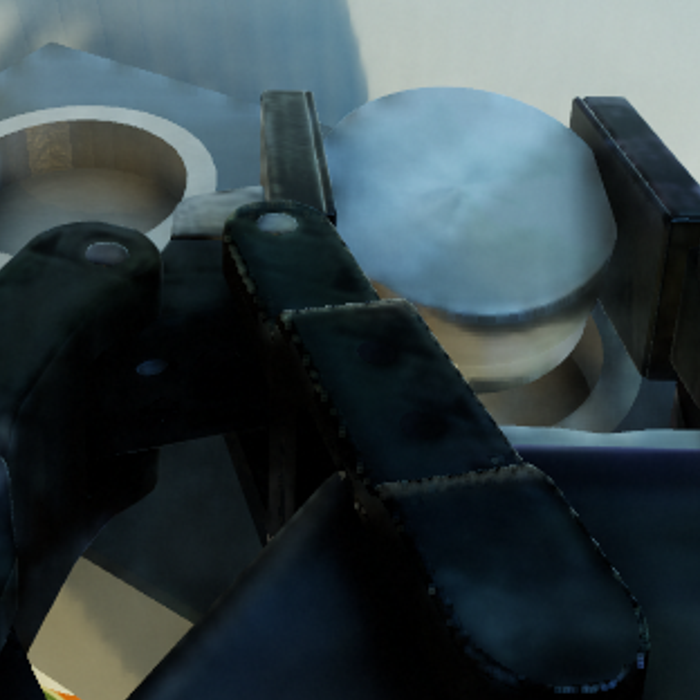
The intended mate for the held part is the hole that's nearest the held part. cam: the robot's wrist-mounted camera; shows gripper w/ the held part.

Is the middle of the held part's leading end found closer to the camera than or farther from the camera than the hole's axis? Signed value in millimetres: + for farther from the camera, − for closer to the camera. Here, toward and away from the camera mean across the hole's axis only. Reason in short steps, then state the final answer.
Leading end at [447, 273], hole at [445, 328]
Gap along the axis ≈ 5.2 mm
Pushed straight in, it lands at [445, 303]
Its miss has a component of 25.4 px farther from the camera
Scale that way ≈ 4.76 px/mm
Offset = 25.4 / 4.76 = 5.3 mm
So: 5.3
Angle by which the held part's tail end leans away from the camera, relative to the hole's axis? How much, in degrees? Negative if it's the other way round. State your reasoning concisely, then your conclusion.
Leading end at [447, 273]
10 mm back along its center line: [455, 226]
If it were straight, that would be at [451, 214]
The difference has a component of 10.0 px closer to the camera
At about 4.4 px/mm, that's 10.0 / 4.4 = 2.3 mm
Its tail end leans asin(2.3 / 10) = 13° that way, so its leading end points farther from the camera
So: -13
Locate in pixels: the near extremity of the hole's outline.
[438, 440]
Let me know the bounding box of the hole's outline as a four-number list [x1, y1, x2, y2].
[296, 237, 602, 442]
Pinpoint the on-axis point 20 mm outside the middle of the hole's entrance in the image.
[453, 208]
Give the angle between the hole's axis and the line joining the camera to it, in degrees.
49 degrees
